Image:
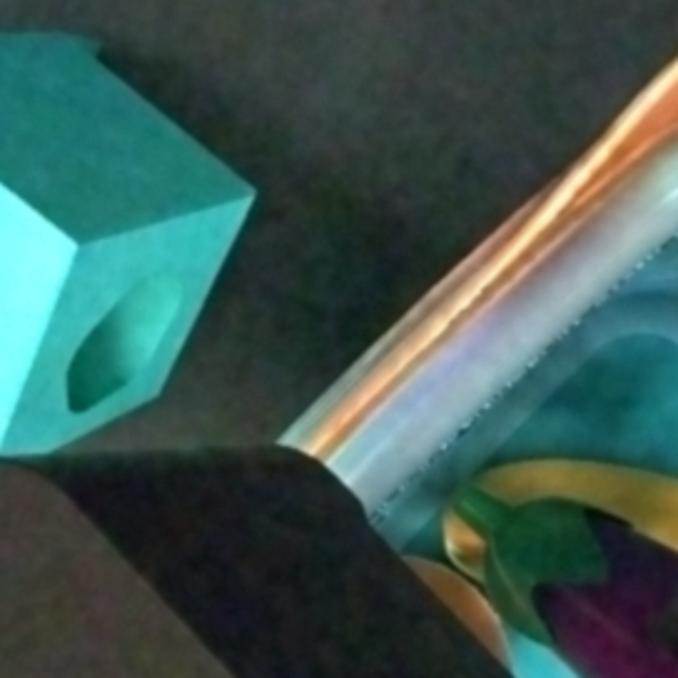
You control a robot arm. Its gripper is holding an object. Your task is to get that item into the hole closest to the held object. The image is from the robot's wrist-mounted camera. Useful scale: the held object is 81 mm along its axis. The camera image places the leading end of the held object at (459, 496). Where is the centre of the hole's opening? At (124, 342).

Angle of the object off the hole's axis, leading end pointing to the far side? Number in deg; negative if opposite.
1
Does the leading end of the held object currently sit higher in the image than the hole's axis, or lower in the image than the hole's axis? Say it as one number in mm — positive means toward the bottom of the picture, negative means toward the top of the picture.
-15
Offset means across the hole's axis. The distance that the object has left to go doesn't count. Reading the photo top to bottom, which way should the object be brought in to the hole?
Toward the bottom
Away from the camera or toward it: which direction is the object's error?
Toward the camera.
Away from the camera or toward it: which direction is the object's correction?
Away from the camera.
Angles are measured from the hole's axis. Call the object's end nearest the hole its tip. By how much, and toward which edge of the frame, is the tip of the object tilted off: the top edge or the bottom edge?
3° toward the bottom edge
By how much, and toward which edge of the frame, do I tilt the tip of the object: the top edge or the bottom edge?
3° toward the top edge
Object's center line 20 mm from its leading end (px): (551, 561)
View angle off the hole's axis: 71°
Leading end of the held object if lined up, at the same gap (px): (407, 563)
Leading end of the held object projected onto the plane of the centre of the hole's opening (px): (174, 269)
